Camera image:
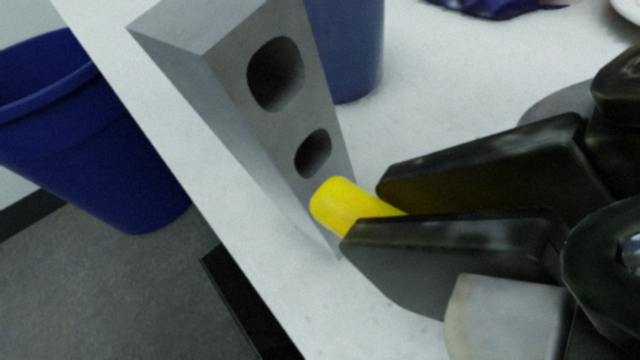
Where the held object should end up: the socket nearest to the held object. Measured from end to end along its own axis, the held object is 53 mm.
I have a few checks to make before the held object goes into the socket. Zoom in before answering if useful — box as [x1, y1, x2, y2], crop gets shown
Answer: [190, 60, 400, 270]
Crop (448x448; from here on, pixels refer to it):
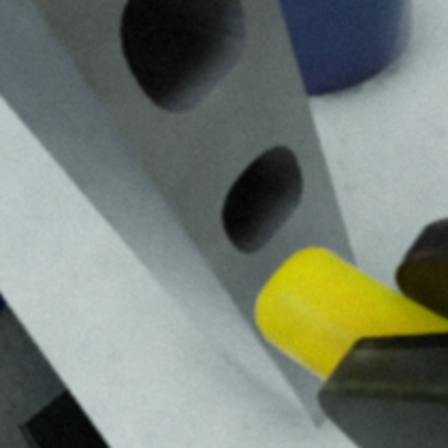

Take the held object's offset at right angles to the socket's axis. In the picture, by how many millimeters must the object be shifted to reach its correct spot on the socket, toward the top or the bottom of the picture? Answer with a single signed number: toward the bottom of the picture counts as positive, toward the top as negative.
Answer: -8 mm

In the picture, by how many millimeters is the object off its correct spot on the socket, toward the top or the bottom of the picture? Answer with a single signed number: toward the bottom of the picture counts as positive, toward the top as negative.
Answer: +8 mm

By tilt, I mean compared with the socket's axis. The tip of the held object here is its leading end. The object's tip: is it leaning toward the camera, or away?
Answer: toward

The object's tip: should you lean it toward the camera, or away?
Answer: away

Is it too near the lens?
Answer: Yes

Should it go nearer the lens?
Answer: No

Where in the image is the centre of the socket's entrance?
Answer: [265, 202]

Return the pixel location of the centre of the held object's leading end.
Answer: [279, 284]

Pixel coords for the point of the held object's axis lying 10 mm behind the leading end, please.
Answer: [349, 329]

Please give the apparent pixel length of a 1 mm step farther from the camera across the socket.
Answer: 4.2

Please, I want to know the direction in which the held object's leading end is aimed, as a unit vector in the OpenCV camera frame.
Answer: [-0.79, -0.49, 0.36]

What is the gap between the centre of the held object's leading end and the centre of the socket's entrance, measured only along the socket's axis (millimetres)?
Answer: 11 mm

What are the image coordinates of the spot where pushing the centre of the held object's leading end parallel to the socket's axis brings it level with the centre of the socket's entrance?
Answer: [216, 247]

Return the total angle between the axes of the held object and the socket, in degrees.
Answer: 9.9°
